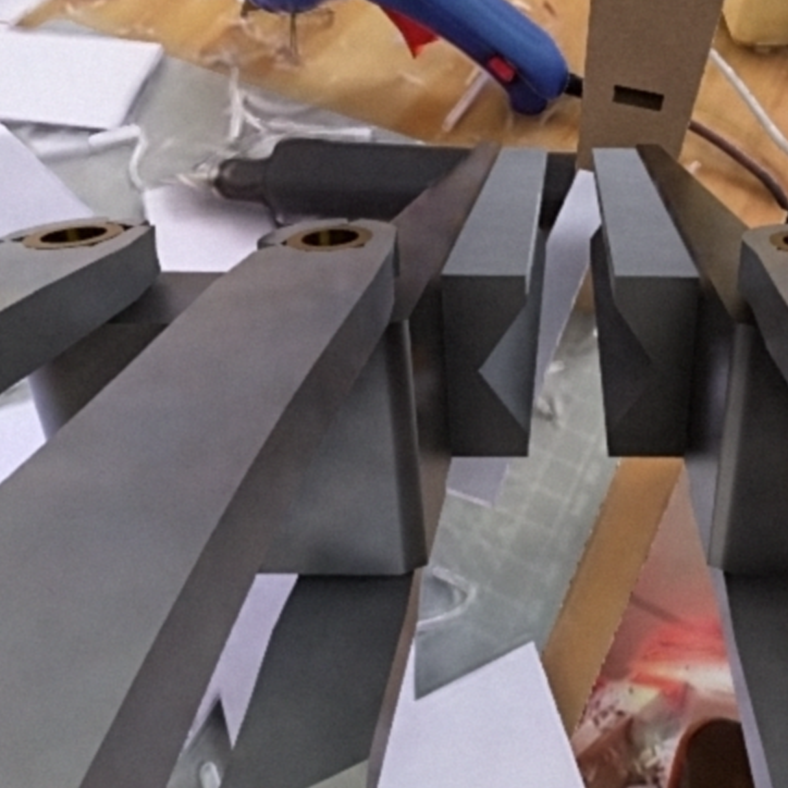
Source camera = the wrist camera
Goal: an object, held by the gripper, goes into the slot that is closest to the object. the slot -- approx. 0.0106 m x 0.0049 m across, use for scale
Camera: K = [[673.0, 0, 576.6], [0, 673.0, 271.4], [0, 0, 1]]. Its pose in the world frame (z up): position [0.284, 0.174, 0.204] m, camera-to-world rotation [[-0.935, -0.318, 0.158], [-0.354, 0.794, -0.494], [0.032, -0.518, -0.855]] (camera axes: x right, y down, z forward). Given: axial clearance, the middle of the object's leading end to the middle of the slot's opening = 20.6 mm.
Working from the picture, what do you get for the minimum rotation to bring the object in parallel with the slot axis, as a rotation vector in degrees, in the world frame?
[-4, -1, 5]
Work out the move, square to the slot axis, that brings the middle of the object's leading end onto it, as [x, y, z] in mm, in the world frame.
[-3.8, -0.5, 3.0]
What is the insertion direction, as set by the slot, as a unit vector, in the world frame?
[0.14, -0.99, 0.00]
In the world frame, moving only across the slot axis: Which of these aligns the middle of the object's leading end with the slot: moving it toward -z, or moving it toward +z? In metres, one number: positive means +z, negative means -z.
0.003
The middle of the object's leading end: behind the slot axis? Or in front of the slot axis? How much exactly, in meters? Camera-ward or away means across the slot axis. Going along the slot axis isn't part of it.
behind, 0.003 m
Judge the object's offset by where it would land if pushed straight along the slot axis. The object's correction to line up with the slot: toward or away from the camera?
Toward
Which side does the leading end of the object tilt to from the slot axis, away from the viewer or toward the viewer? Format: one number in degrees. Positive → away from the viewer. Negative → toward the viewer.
4
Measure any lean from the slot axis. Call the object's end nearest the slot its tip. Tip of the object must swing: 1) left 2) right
1
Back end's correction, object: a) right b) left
a
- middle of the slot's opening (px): [637, 98]
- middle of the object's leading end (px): [599, 178]
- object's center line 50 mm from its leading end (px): [506, 399]
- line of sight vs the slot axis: 44 deg
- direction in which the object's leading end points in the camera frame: [0.31, -0.77, 0.57]
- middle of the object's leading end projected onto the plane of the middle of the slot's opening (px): [618, 105]
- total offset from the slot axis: 0.005 m
